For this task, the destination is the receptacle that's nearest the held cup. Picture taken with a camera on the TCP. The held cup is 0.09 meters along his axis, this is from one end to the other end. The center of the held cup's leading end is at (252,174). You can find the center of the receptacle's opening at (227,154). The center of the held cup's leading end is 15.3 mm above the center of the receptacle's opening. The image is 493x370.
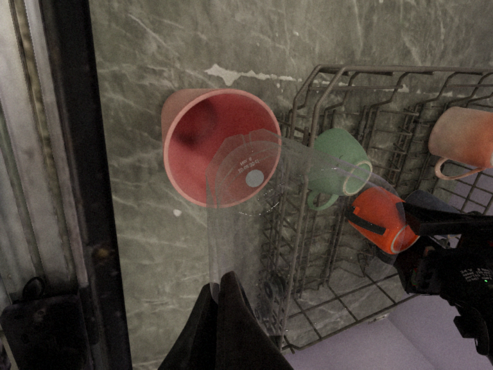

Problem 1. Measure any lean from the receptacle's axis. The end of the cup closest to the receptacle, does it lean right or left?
It leans right.
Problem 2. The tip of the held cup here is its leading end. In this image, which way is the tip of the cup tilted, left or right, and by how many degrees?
Right, 8.3 degrees
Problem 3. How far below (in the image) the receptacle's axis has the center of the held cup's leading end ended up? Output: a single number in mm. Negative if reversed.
+11.5
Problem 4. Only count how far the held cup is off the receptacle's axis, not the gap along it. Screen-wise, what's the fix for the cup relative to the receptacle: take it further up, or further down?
Take it further up on the screen.
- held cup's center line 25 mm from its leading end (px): (263,191)
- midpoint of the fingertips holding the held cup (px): (233,302)
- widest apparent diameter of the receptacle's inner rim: 116 px
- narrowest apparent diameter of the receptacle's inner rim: 105 px
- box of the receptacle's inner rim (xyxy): [168, 93, 278, 205]
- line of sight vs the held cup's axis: 29.2 deg
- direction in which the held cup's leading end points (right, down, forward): [-0.26, -0.43, 0.86]
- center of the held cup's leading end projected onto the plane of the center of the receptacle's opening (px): (243,166)
